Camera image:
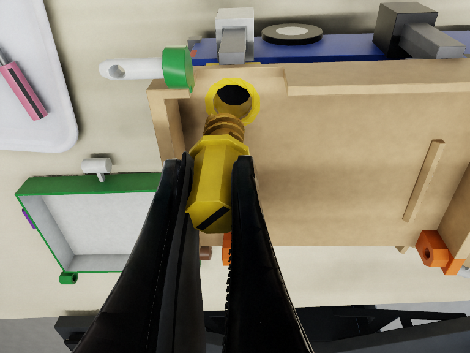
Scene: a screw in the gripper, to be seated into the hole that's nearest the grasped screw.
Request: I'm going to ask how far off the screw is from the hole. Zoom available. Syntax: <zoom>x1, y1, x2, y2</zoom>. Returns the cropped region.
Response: <zoom>90, 0, 330, 240</zoom>
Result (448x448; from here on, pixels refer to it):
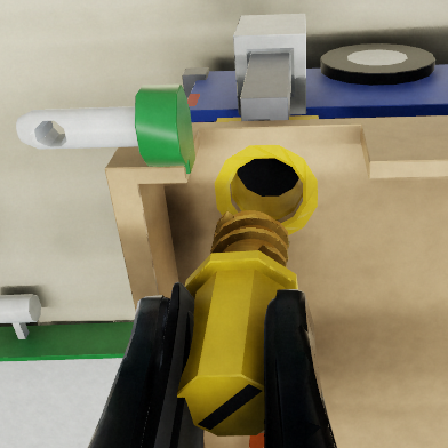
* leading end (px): [252, 233]
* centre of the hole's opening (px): [266, 194]
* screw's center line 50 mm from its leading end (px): [229, 398]
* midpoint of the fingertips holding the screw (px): [232, 312]
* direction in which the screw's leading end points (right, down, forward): [0.06, -0.73, 0.68]
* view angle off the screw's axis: 38°
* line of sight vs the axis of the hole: 26°
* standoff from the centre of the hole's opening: 18 mm
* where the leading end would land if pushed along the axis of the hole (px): [256, 200]
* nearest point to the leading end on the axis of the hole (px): [263, 227]
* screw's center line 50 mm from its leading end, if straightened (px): [235, 369]
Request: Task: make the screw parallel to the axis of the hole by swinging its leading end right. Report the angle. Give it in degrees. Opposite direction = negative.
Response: -1
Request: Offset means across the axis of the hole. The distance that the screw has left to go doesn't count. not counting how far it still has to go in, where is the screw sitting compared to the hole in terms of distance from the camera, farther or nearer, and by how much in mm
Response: farther, 2 mm
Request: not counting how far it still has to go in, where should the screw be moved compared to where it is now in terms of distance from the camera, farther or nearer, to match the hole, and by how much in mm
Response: nearer, 2 mm
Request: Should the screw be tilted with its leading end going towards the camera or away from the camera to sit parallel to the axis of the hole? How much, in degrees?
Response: away, 9°
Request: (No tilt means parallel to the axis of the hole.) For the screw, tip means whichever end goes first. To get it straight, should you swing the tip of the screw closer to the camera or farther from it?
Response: farther
